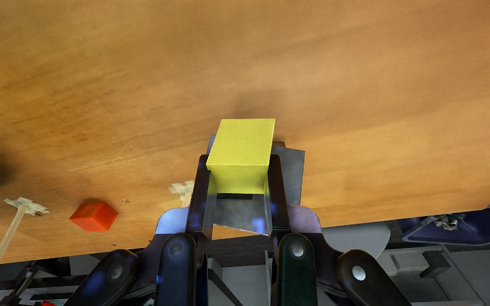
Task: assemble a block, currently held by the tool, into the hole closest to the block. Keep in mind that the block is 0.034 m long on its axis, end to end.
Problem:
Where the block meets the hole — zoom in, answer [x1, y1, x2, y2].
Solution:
[180, 120, 330, 270]
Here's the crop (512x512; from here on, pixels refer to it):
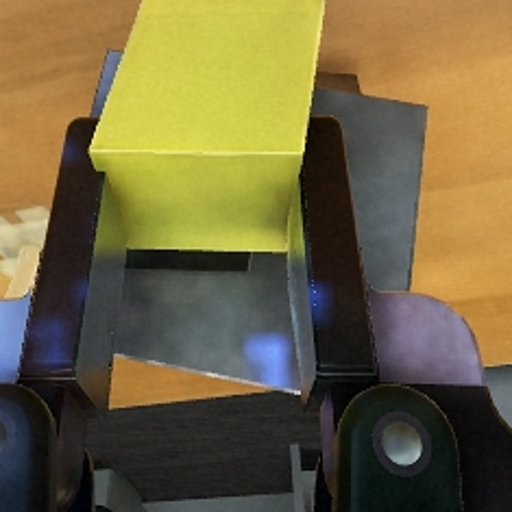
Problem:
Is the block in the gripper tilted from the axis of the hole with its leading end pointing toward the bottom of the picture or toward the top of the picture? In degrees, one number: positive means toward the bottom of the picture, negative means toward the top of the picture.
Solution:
+15
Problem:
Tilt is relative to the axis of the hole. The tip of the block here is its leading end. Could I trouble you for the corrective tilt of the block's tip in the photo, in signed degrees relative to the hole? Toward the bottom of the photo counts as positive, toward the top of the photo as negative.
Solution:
-15°
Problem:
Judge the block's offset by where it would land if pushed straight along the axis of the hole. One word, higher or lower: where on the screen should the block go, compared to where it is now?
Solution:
lower
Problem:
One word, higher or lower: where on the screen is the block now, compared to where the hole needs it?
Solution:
higher
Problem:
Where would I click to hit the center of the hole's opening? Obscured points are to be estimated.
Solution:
(186, 191)
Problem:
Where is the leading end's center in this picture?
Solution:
(221, 179)
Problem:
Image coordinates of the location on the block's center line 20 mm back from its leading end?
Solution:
(218, 120)
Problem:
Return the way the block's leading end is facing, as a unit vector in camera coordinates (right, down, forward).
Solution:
[0.03, 0.56, 0.83]
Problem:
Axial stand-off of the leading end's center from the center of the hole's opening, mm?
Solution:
Can't tell exactly from nearly end-on: roughly 3 to 16 mm. A side view would help.
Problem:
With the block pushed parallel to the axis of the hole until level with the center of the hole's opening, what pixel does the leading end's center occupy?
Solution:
(221, 188)
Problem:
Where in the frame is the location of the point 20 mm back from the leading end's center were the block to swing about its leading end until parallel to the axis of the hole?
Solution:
(221, 152)
